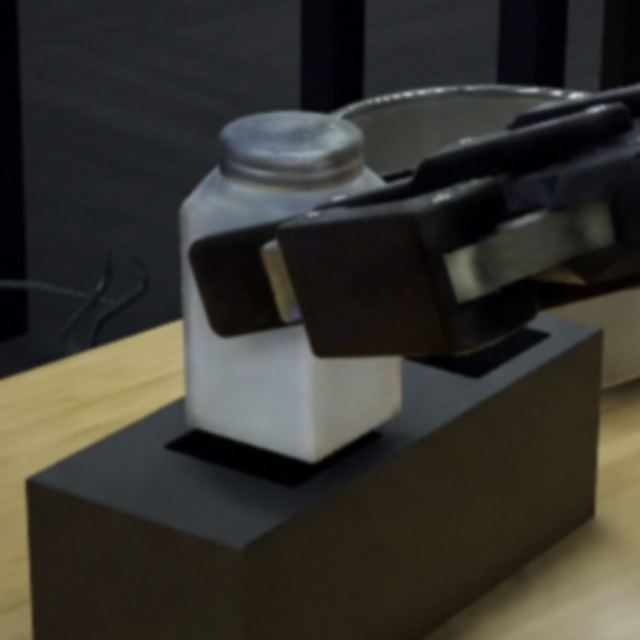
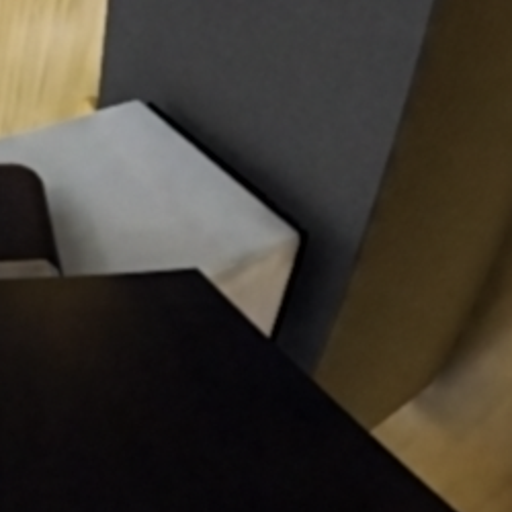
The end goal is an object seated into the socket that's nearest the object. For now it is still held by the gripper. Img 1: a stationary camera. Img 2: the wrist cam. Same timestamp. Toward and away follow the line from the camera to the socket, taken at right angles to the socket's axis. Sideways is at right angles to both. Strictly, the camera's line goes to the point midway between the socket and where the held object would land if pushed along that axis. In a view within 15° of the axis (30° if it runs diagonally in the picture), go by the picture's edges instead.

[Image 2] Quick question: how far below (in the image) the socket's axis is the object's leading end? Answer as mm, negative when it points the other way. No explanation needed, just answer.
-0.2
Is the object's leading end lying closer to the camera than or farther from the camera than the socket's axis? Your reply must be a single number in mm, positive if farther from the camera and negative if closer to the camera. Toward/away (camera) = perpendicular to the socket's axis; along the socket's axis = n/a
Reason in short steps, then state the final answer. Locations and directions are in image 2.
Image 2: leading end at (194, 250), socket at (203, 248)
Image 1: leading end at (294, 419), socket at (274, 440)
Let g be the gap along the axis, d the offset away from image 2's camera, and s the offset downward in image 2
s ≈ -0.2 mm
In image 2 it looks 1.3 mm out along the axis: 0.84 g + 0.55 d = 1.3
In image 1 it looks 4.4 mm across the axis (right is positive): -0.96 d + 0.27 s = 4.4
Solving: g = 4.6 mm, d = -4.6 mm
Answer: -4.6
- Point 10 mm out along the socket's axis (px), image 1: (273, 399)
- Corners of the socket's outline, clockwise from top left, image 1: (160, 447), (255, 395), (385, 434), (293, 488)
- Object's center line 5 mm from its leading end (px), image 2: (167, 262)
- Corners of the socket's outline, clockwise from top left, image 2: (147, 98), (310, 230), (257, 392), (125, 258)
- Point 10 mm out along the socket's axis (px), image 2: (150, 270)
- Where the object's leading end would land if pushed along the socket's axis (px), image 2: (218, 240)
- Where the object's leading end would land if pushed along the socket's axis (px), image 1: (294, 437)
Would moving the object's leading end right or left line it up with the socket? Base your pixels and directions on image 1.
Left
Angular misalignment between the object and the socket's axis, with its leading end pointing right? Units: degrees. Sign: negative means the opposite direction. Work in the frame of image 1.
0
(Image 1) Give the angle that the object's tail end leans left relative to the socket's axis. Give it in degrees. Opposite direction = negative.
0
